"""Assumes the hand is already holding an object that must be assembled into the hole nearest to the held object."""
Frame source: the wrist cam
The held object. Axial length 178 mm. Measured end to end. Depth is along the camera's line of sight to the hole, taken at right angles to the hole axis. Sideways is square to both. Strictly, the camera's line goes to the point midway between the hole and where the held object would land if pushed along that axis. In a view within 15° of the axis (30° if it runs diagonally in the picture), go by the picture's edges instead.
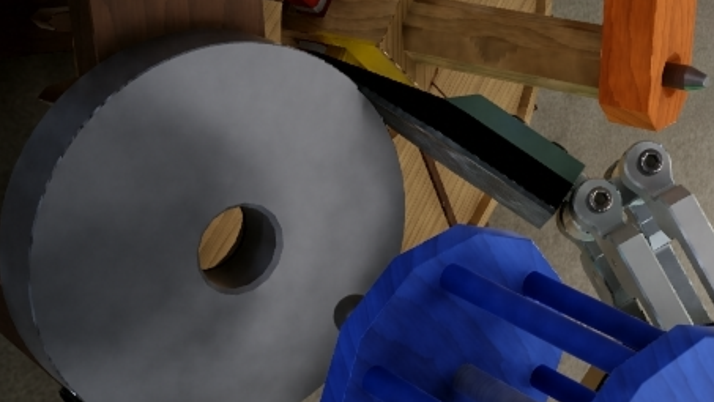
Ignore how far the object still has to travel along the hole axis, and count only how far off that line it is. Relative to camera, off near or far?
Far
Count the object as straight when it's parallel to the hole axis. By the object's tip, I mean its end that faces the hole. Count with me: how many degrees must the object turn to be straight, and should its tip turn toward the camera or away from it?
3.1 degrees, away from the camera.
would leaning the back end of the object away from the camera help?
no
